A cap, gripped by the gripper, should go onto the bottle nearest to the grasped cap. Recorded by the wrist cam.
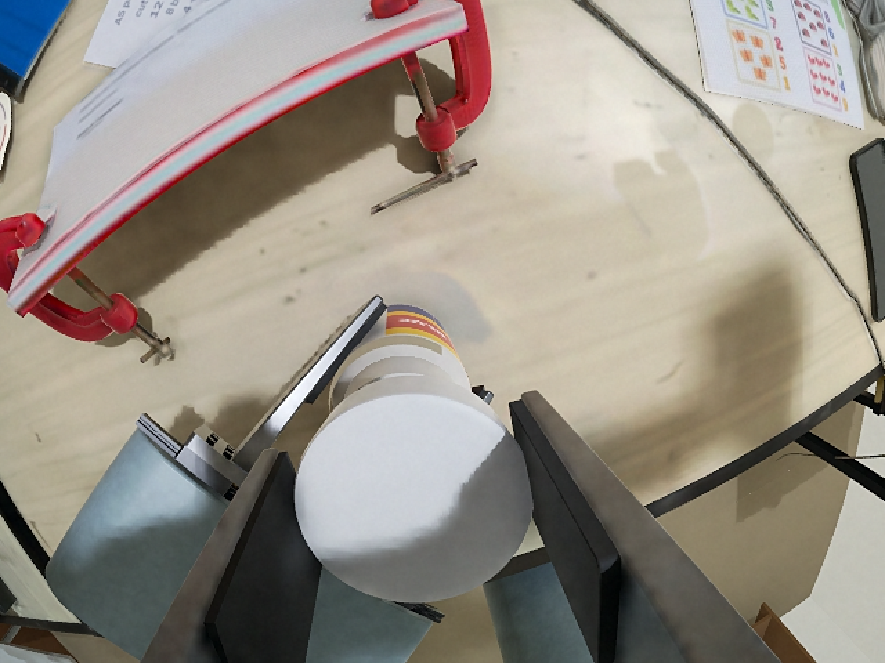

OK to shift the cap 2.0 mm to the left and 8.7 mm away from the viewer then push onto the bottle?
Not yet. Swing the cap's rear end 10 degrees away from the viewer, pivoting on its leading end. Then make that move, and guide it straight on.
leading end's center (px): [413, 476]
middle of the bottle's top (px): [404, 437]
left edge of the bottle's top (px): [335, 440]
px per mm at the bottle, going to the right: 2.9
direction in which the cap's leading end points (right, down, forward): [-0.06, -0.07, 1.00]
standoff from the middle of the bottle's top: 38.0 mm
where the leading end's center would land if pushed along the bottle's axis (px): [409, 414]
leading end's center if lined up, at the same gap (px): [407, 503]
